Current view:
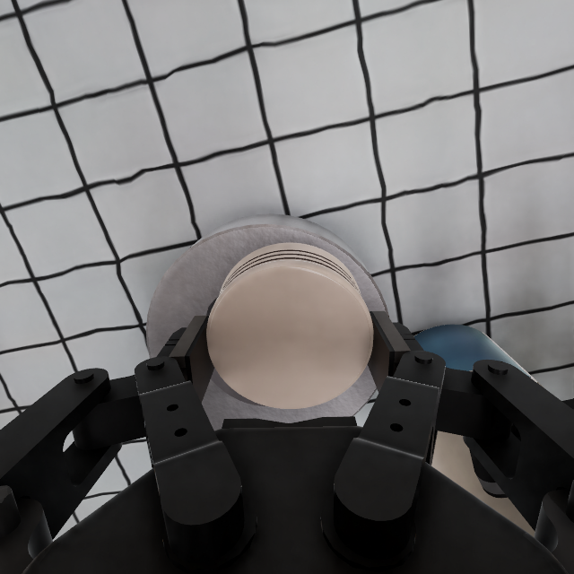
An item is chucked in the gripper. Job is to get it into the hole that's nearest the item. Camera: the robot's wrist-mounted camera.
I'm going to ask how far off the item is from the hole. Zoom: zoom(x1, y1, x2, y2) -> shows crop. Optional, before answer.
zoom(70, 110, 420, 460)
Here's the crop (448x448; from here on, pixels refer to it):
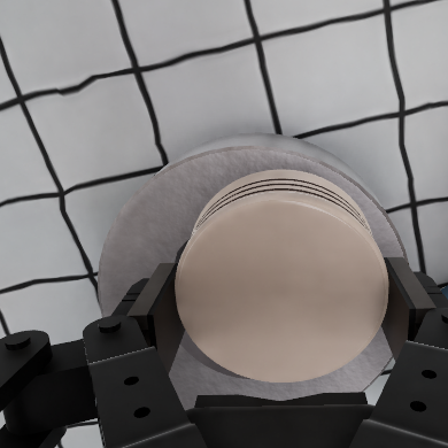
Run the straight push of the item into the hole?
No. Tilt the item's back end 4° to the near side, pivoting on its leading end. Shift the item 8.3 mm left and 21.2 mm to the far side. Then guide it straight in.
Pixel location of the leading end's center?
(281,258)
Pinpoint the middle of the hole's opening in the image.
(253,302)
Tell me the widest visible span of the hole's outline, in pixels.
182
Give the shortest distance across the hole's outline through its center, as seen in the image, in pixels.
162
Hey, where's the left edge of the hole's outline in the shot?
(162,294)
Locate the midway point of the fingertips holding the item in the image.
(281,289)
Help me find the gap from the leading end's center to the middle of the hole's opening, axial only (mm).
5.4
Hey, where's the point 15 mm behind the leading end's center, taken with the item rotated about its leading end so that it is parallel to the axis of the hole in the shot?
(281,276)
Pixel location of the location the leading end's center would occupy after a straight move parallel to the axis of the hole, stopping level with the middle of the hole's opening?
(282,252)
